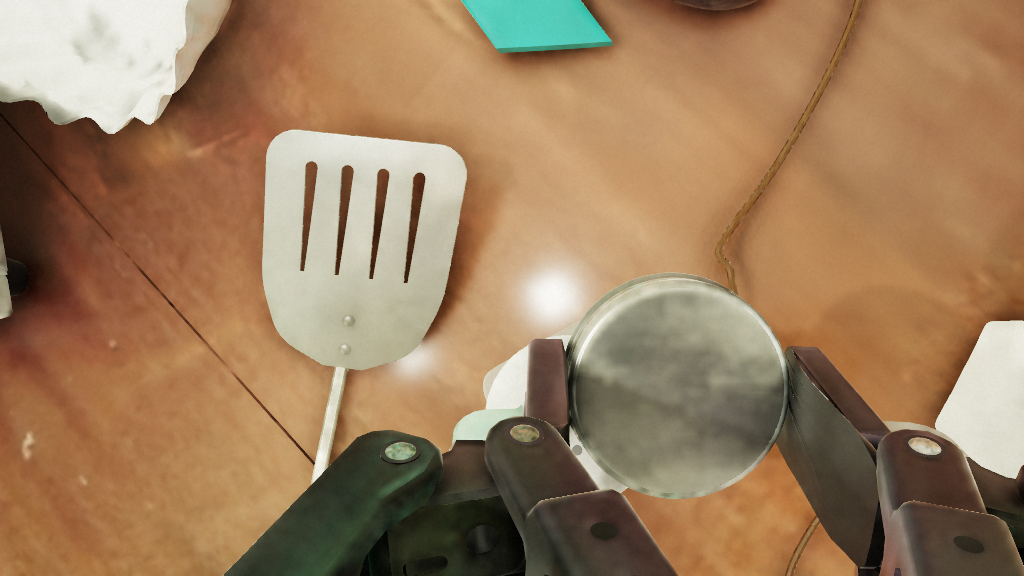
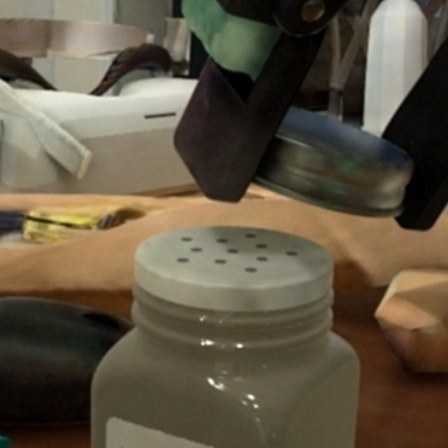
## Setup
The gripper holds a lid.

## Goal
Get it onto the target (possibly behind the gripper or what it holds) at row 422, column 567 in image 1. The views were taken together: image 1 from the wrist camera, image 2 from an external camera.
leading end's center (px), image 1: (668, 380)
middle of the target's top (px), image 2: (234, 251)
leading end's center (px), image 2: (302, 178)
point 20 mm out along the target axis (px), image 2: (239, 151)
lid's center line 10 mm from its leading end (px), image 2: (316, 134)
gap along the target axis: 0.0102 m
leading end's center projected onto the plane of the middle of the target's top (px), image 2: (299, 224)
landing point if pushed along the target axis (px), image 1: (670, 378)
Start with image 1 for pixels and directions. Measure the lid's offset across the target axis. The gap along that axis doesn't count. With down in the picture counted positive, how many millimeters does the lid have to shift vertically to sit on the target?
10.1 mm
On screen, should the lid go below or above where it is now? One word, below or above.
below
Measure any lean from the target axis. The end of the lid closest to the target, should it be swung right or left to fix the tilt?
It should be swung right.
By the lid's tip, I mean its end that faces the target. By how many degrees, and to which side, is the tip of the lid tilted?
12° to the left
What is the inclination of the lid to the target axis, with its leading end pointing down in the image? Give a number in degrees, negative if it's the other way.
-8
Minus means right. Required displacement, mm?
23.0 mm
